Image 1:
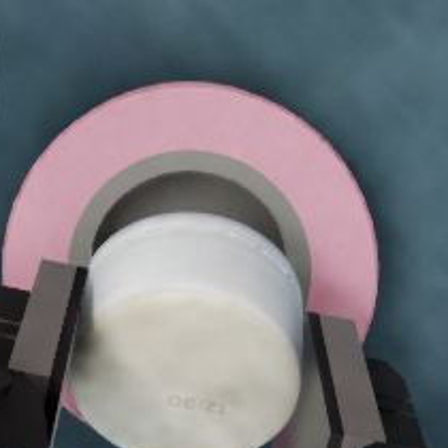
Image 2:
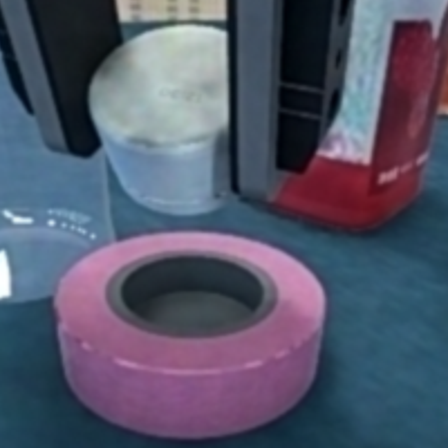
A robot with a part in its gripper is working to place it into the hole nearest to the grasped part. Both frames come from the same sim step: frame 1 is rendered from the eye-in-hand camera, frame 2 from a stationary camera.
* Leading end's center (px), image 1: (190, 300)
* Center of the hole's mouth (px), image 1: (188, 271)
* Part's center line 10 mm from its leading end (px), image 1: (186, 346)
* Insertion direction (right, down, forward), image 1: [0.05, -0.08, 1.00]
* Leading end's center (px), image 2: (193, 153)
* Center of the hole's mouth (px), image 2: (193, 288)
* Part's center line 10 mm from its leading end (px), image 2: (183, 114)
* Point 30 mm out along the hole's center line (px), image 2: (193, 161)
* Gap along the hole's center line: 31.4 mm
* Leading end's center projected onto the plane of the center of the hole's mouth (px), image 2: (193, 287)
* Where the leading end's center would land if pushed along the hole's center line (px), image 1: (188, 268)
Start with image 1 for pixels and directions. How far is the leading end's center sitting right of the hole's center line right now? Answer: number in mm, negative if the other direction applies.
-0.1
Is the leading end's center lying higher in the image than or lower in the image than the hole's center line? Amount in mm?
0.5 mm higher
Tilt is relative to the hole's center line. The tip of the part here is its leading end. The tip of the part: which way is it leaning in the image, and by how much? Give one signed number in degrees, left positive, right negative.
-4°
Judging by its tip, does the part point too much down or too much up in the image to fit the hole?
up
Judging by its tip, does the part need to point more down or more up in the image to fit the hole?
down
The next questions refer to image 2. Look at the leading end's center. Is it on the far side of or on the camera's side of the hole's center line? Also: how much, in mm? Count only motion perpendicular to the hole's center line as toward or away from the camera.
0.5 mm to the far side
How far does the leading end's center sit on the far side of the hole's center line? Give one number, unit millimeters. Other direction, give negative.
0.5
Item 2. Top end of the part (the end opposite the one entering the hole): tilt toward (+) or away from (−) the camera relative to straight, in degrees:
28°
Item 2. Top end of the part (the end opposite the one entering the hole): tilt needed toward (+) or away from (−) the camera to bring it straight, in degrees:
-28°
